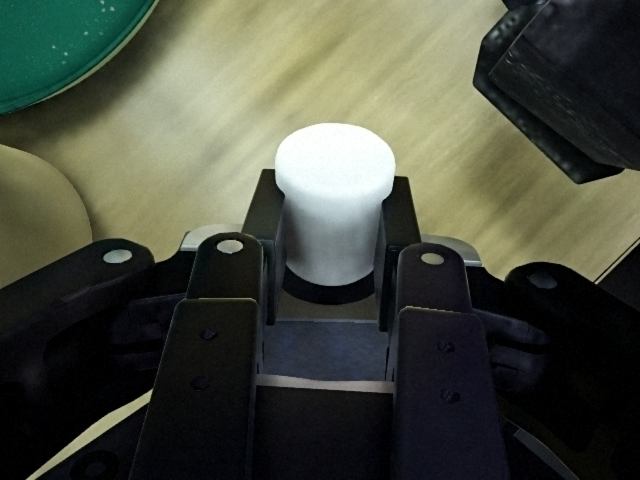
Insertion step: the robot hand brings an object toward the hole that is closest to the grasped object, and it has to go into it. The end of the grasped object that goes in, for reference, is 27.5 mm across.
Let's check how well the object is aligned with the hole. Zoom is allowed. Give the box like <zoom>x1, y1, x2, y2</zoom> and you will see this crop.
<zoom>170, 40, 460, 330</zoom>
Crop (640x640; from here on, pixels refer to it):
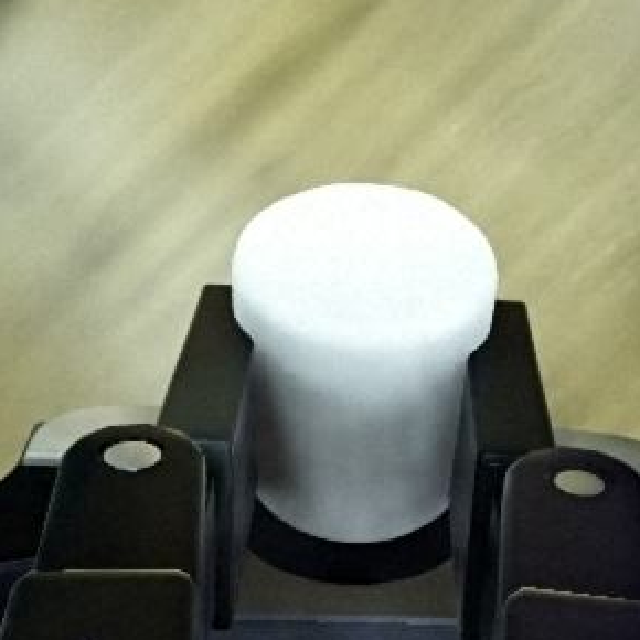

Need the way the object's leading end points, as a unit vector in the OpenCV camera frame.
[-0.02, 0.71, 0.70]

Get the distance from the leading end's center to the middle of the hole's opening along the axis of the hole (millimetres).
10.0 mm

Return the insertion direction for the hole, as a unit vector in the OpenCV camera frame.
[-0.03, 0.88, 0.48]

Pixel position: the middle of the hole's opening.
x=349, y=517

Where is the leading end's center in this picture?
x=353, y=468

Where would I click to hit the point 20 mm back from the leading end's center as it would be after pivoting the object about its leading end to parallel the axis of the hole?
x=361, y=315

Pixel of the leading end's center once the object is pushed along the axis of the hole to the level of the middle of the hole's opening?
x=350, y=537

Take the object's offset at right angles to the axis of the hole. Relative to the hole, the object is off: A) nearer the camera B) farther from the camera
A

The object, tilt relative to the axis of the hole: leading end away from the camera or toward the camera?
Away

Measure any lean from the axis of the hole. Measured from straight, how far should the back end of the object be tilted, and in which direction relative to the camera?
16°, away from the camera
